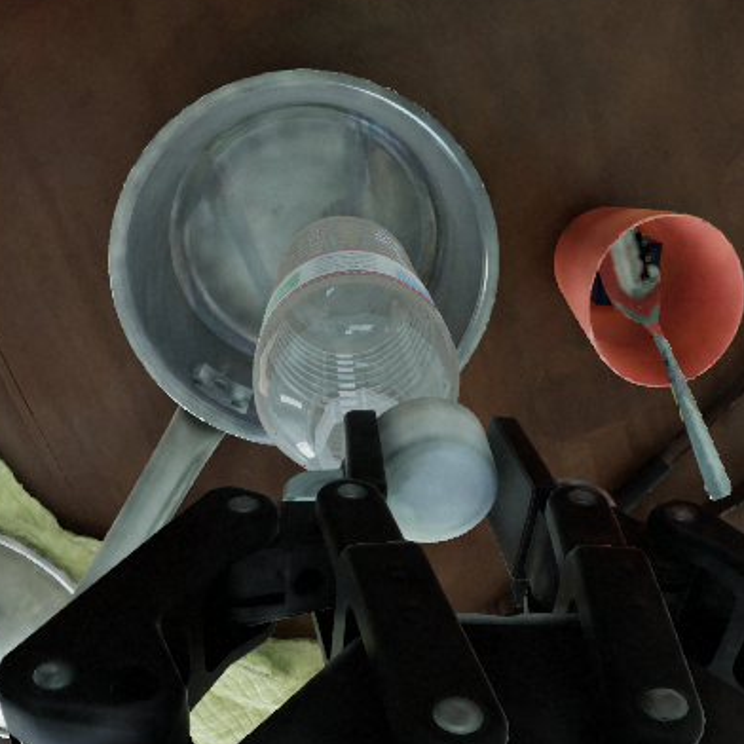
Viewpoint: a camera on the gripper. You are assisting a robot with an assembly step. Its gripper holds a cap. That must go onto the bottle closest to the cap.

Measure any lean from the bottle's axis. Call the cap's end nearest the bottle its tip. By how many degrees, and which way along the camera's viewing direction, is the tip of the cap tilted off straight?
7° toward the camera
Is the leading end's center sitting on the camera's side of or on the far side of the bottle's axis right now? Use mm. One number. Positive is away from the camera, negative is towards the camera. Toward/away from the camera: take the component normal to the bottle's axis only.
-2.1
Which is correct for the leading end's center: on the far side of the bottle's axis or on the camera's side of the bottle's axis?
Camera's side
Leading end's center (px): (424, 451)
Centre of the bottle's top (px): (364, 452)
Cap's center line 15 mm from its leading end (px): (433, 489)
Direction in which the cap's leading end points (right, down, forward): [0.00, -0.52, 0.85]
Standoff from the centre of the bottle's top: 9.4 mm
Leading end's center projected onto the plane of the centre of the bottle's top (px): (419, 434)
